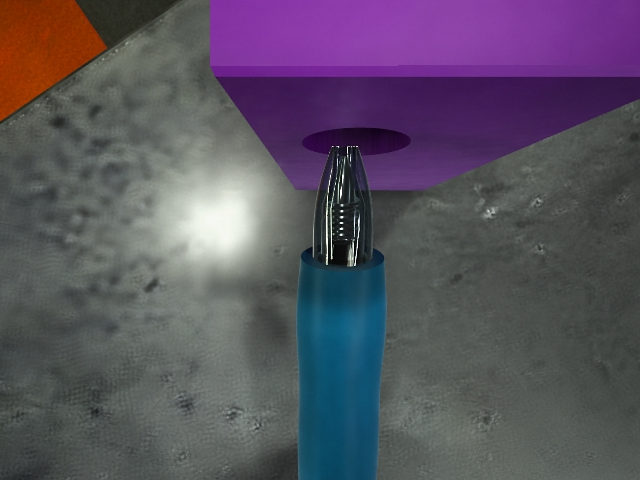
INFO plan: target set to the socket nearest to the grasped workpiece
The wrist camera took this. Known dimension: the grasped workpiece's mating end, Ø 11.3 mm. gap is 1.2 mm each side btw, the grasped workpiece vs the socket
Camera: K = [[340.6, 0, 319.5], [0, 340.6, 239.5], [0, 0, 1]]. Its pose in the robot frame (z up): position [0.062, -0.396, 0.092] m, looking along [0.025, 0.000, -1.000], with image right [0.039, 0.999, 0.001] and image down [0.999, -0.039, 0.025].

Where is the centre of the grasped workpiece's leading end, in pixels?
[344, 146]

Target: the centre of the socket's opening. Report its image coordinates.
[355, 143]

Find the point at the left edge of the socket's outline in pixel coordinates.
[302, 144]

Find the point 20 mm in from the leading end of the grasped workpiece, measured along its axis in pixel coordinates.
[341, 314]

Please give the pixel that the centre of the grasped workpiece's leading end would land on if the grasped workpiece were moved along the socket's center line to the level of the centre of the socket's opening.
[344, 126]

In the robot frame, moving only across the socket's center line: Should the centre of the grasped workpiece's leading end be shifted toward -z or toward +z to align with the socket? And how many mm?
7 mm -z

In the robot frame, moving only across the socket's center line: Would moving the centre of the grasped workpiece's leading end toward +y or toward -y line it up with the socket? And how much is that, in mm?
2 mm +y

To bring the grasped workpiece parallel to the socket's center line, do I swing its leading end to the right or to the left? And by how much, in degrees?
1 degree left

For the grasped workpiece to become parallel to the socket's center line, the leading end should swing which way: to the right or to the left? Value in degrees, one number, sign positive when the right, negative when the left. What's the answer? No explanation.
-1

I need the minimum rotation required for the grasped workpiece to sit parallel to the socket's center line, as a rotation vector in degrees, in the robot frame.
[-1, -16, -1]

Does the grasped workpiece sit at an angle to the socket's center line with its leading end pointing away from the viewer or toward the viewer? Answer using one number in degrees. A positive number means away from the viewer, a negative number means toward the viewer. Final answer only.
-16

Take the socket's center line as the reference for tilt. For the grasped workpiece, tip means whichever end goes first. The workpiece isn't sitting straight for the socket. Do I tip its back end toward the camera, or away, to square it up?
Toward

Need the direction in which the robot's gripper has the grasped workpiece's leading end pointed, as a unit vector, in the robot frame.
[-0.96, 0.04, 0.27]

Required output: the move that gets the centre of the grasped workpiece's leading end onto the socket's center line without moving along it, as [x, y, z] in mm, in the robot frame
[0.1, 1.8, -7.0]

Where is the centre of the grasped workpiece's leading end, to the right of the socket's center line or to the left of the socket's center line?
left

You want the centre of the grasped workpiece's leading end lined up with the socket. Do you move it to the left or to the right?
right

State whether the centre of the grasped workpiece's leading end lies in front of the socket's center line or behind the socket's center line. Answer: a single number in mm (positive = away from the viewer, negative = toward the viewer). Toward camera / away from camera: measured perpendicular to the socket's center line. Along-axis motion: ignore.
-7

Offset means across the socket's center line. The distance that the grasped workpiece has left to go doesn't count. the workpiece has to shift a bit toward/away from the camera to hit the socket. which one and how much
away, 7 mm
